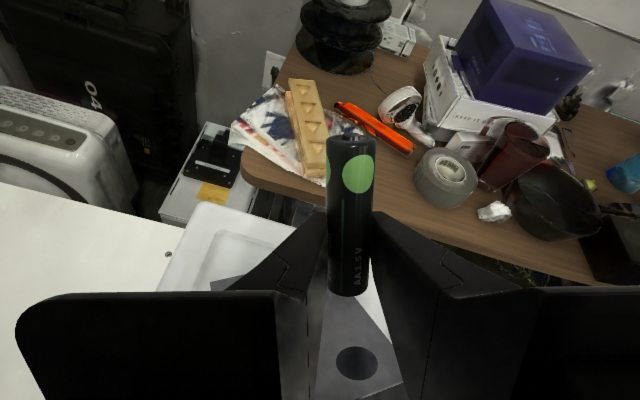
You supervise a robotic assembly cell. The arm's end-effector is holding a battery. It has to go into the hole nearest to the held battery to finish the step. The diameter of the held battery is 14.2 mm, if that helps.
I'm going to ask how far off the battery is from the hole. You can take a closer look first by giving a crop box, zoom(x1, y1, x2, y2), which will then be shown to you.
zoom(150, 50, 500, 400)
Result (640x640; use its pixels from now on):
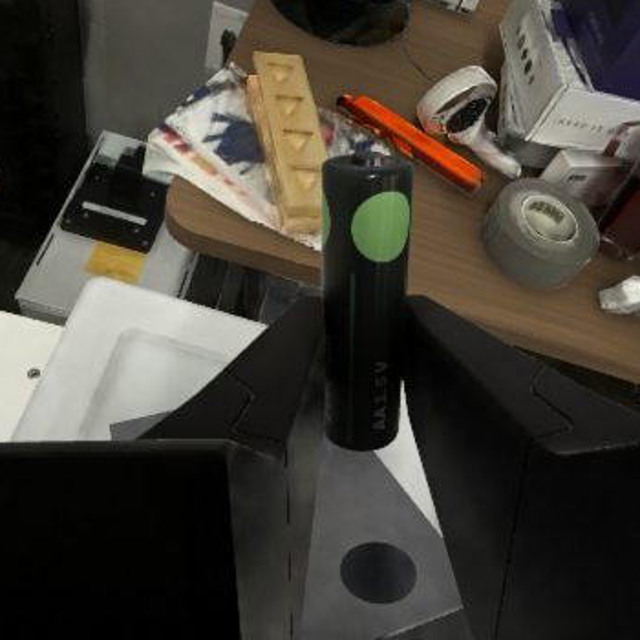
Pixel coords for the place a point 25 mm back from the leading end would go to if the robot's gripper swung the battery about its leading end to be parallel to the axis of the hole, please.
(362, 305)
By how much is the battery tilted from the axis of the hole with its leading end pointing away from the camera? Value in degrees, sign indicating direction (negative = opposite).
0
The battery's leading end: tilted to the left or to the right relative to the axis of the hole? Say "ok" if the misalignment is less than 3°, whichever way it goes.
ok
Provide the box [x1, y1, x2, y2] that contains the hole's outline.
[339, 542, 416, 604]
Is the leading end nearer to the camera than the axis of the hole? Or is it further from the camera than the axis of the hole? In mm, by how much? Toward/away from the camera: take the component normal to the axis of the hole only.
3.5 mm further
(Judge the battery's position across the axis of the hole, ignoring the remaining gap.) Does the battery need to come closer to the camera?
Yes.
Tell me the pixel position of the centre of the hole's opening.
(378, 571)
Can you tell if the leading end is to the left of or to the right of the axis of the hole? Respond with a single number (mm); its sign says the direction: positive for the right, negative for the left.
-4.3
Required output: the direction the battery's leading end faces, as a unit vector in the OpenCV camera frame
[0.01, 0.93, 0.37]
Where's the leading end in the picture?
(359, 429)
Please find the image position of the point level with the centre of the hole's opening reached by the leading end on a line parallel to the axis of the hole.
(356, 555)
